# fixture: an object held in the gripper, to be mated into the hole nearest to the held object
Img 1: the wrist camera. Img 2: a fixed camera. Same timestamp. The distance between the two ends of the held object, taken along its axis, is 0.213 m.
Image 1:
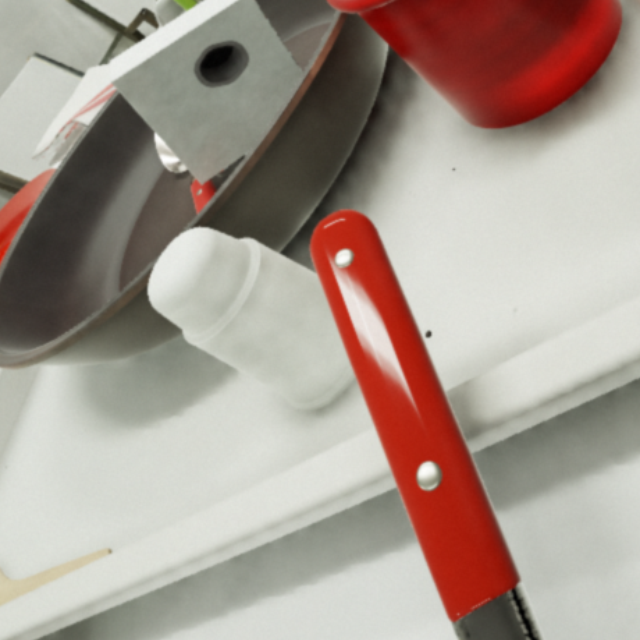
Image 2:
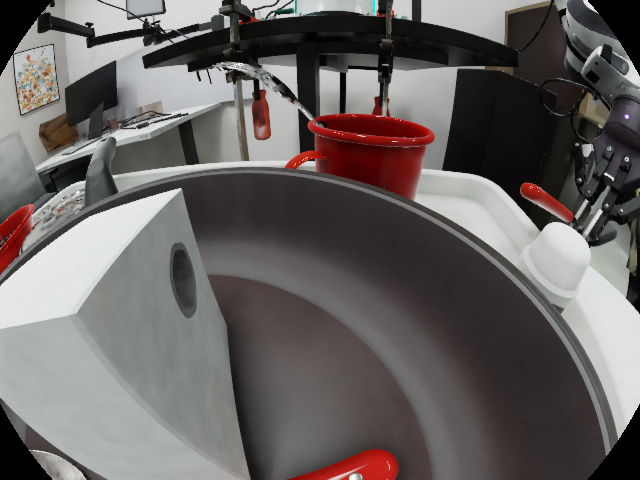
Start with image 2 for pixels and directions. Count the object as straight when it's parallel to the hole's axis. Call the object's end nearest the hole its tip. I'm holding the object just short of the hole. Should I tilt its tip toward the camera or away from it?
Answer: Toward the camera.

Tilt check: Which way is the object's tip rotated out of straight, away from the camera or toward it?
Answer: The tip is rotated 2° away from the camera.

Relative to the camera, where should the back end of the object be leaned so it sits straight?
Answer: Away from the camera

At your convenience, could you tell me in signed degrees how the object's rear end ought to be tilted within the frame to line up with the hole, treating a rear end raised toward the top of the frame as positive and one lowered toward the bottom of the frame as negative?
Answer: +22°

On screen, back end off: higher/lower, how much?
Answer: Lower, 22°

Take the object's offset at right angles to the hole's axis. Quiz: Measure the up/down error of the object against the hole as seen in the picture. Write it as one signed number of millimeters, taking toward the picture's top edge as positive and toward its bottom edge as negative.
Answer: +2.6 mm

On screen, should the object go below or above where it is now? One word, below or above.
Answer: below

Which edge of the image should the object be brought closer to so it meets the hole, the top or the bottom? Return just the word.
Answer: bottom
